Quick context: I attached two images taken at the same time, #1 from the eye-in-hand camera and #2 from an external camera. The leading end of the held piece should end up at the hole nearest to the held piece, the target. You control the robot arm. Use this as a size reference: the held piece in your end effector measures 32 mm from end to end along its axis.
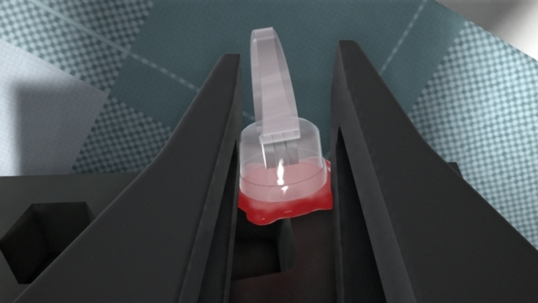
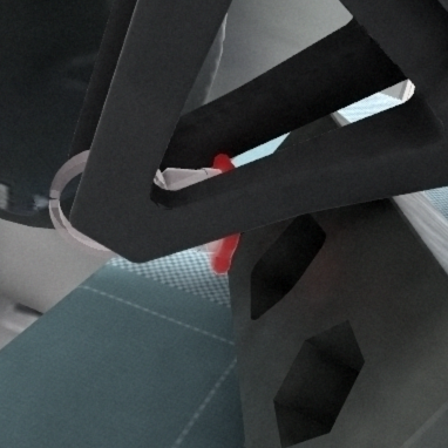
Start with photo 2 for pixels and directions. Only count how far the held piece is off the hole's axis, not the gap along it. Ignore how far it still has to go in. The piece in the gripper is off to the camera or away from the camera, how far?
Away from the camera, 7 mm.
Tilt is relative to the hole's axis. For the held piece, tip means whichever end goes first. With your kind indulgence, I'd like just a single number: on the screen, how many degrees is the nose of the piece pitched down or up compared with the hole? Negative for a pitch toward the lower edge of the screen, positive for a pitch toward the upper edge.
+29°
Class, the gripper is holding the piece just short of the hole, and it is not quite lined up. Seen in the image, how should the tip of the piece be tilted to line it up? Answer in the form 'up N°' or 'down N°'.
down 29°
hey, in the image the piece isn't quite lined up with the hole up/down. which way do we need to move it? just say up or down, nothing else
down
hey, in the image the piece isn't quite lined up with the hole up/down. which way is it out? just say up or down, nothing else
up
